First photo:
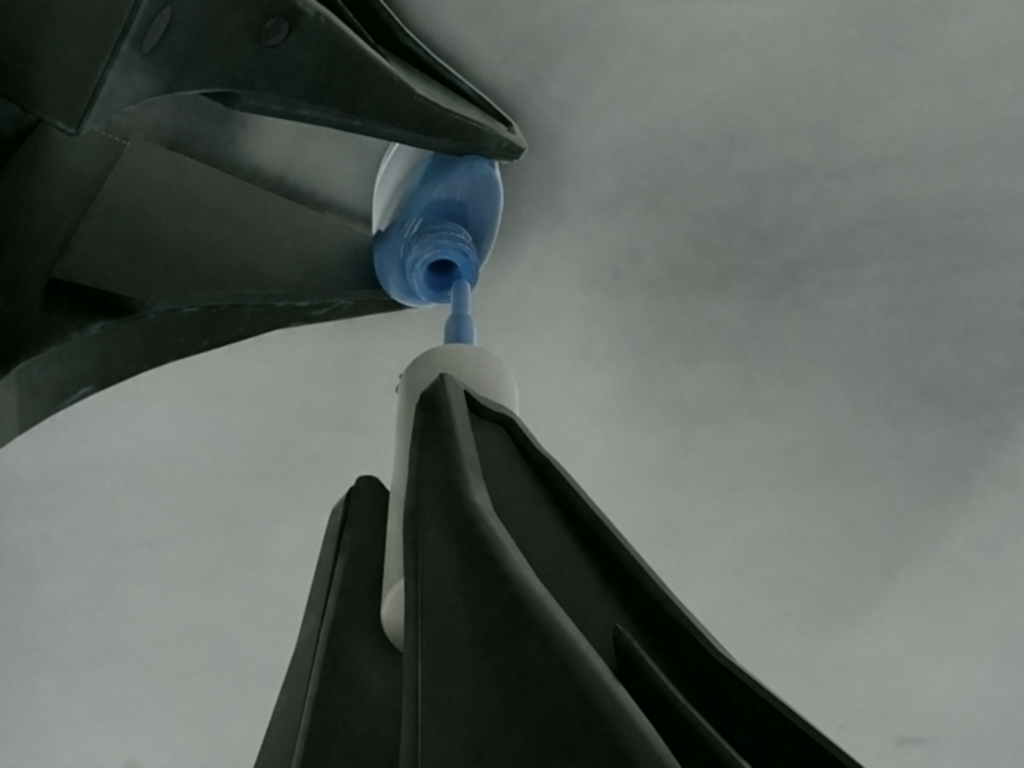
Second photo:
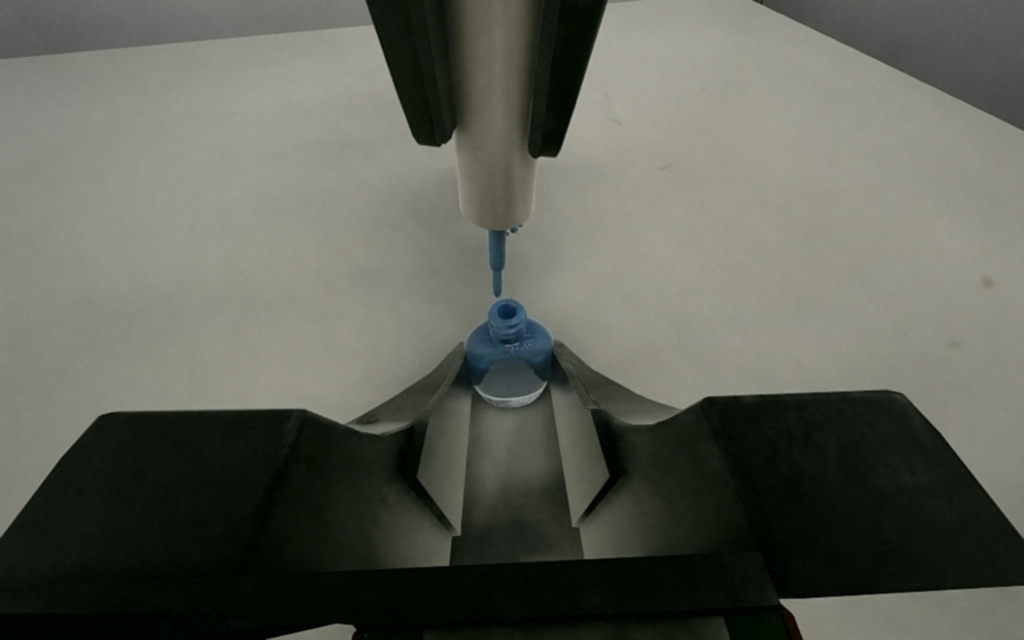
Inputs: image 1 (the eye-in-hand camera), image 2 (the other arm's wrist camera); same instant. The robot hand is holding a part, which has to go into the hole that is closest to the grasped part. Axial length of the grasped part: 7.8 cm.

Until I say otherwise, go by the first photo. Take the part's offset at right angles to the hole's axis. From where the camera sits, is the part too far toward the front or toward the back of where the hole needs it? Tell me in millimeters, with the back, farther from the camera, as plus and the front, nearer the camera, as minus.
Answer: -1.3 mm
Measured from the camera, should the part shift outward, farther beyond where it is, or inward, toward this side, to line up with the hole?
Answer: Outward
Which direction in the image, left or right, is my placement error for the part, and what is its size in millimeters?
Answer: Right, 2.9 mm
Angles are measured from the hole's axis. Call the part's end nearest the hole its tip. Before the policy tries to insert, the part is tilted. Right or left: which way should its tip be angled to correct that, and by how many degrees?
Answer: Left, 4 degrees
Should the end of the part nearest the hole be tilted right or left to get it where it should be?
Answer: left
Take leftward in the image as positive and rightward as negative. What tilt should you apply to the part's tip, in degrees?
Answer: 4°
